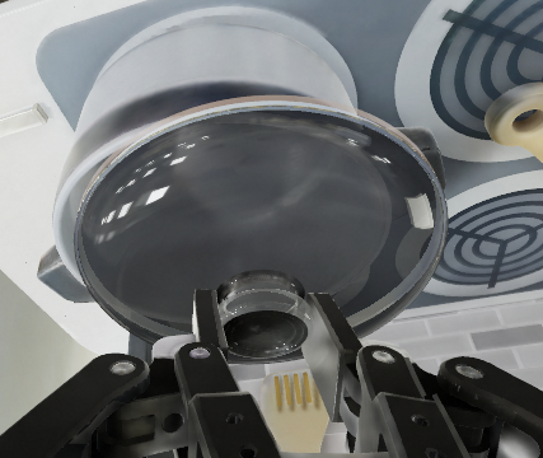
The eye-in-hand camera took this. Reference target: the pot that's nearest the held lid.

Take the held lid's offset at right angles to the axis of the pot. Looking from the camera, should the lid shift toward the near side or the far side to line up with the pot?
Far side

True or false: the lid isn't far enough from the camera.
True

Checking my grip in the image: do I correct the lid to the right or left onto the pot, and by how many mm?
Left, 12 mm

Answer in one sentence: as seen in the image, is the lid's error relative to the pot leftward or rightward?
Its error is rightward.

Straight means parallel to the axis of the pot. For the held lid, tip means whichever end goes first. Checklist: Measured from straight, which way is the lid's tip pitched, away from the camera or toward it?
The tip is pitched 4.5° away from the camera.
